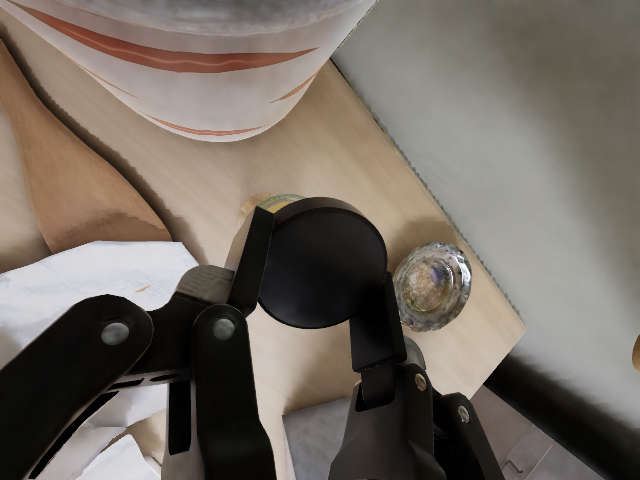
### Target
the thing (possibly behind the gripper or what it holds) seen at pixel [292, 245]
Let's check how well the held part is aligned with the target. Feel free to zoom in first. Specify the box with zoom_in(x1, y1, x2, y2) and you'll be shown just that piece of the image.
zoom_in(180, 170, 410, 400)
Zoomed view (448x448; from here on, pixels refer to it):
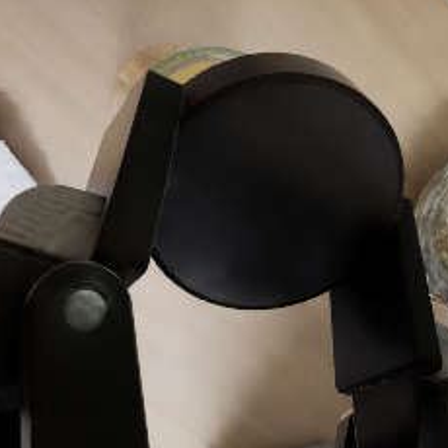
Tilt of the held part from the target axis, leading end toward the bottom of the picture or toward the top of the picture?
up
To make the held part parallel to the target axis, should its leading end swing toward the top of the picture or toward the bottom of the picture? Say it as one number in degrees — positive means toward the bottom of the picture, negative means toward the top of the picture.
14
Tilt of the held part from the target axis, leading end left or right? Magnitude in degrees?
4° right
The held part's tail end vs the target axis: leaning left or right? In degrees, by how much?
4° left
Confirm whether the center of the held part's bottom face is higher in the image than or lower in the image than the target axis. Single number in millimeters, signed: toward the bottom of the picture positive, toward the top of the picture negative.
1
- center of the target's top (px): (219, 147)
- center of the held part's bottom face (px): (265, 173)
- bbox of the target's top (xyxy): [124, 53, 305, 234]
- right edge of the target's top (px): (307, 141)
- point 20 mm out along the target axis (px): (239, 165)
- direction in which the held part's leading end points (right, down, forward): [-0.22, -0.41, 0.89]
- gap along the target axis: 25 mm
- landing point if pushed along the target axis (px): (235, 148)
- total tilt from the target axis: 14°
